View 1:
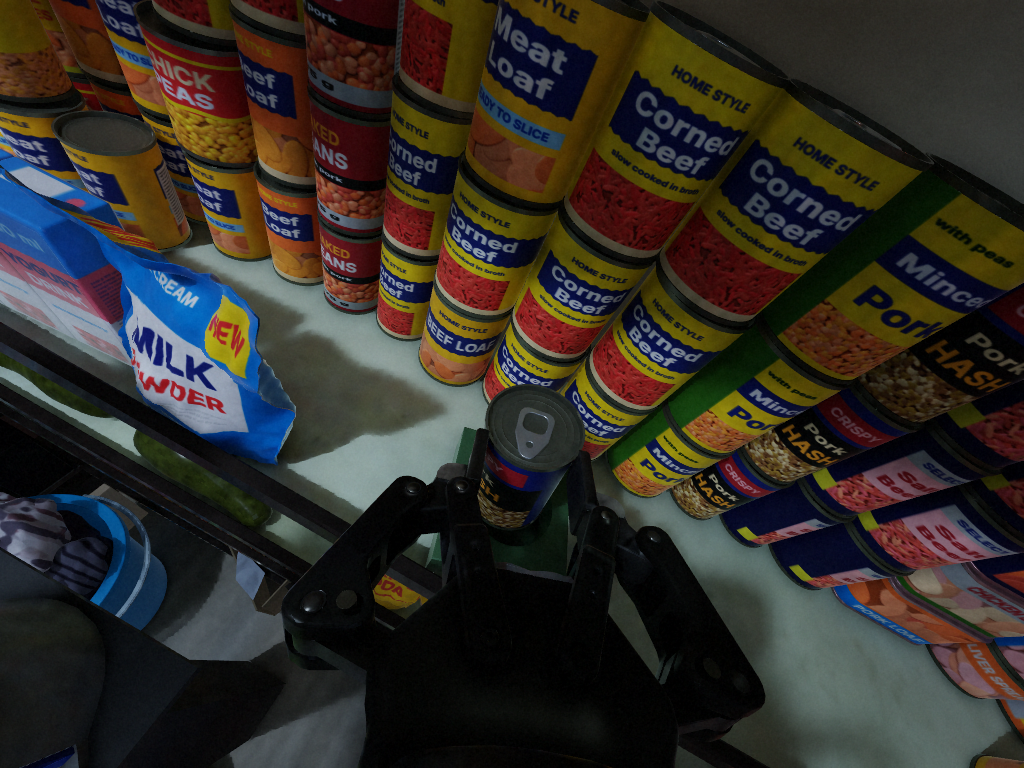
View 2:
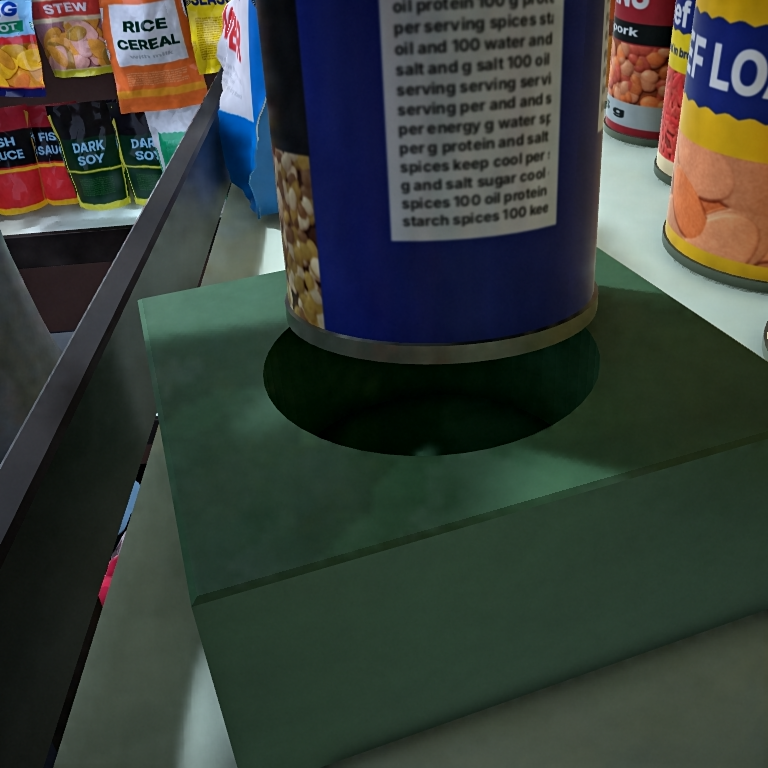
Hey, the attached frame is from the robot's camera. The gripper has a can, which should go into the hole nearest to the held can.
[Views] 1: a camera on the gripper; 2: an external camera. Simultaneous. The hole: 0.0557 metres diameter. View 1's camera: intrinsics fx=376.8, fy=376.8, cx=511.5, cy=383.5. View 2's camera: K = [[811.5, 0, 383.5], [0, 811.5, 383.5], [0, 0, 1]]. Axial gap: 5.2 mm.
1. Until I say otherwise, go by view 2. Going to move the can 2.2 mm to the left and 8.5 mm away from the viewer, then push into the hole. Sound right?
No. That move goes the wrong way. Tilt the can's back end 8° toward the viewer, pivoting on its leading end. Shift the can 2.2 mm to the left and 8.5 mm toward the viewer. Then slide it straight in.
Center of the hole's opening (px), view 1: (514, 503)
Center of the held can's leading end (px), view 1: (507, 491)
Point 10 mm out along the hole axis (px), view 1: (518, 498)
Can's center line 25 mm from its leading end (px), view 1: (514, 474)
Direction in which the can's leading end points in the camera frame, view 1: [-0.19, 0.64, 0.74]
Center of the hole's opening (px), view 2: (428, 353)
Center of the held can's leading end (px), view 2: (439, 302)
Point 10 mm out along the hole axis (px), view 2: (426, 300)
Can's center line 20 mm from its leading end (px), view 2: (436, 186)
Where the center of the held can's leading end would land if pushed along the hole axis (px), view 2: (440, 328)
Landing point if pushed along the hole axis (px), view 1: (505, 493)
